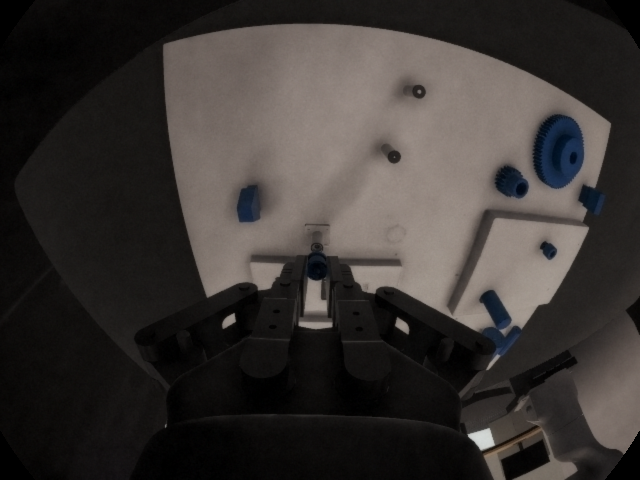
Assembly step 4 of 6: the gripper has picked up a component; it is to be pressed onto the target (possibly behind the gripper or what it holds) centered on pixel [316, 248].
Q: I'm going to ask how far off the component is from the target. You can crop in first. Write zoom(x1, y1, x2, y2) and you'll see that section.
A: zoom(260, 210, 360, 310)
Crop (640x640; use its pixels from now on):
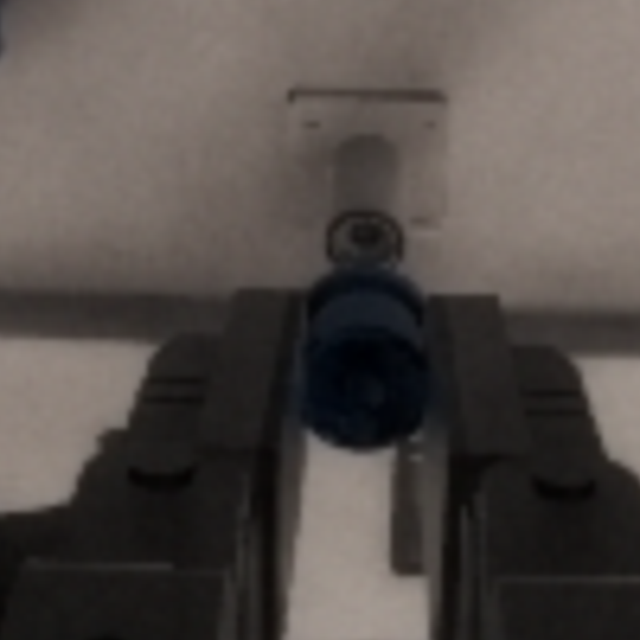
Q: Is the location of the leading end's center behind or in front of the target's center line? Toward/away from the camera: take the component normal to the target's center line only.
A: Behind
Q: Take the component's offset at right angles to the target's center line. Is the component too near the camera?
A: No
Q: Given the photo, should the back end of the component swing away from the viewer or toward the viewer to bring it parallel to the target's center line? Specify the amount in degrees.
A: Away, 14°
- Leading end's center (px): [363, 327]
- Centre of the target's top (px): [364, 246]
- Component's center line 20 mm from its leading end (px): [361, 414]
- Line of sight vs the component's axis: 23°
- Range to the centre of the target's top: 16.9 cm
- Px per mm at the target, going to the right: 9.7
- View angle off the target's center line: 34°
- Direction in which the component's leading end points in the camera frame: [0.00, -0.32, 0.95]
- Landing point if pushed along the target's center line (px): [364, 291]
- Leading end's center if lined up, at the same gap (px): [363, 281]
